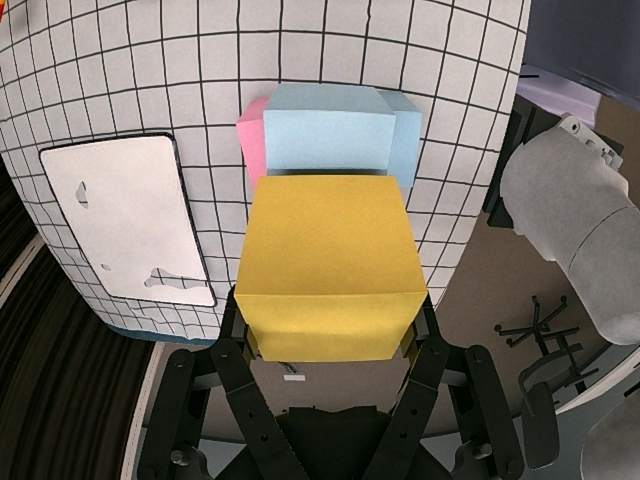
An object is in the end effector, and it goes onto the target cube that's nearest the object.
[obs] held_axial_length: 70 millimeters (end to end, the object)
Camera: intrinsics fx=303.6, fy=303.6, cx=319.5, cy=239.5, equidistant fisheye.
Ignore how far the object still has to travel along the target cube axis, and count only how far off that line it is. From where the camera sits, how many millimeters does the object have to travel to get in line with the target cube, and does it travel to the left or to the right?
2.5 mm, to the right

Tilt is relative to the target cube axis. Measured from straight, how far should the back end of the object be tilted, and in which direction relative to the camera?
7°, toward the camera

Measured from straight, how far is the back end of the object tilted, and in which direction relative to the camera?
7°, away from the camera

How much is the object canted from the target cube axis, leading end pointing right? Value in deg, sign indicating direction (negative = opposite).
1

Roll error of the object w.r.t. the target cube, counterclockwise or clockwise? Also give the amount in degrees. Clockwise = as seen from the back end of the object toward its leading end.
2 degrees counterclockwise

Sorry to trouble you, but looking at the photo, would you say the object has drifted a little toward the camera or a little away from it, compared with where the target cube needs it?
away

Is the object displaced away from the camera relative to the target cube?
Yes
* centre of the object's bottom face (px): (326, 223)
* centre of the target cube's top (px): (327, 170)
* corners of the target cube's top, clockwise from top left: (262, 109), (398, 115), (379, 221), (269, 219)
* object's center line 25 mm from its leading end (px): (327, 257)
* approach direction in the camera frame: [-0.01, -0.66, 0.75]
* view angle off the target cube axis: 28 degrees
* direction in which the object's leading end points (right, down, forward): [-0.01, -0.75, 0.67]
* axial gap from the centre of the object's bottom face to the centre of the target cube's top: 14.0 mm
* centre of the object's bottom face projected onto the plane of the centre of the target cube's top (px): (325, 209)
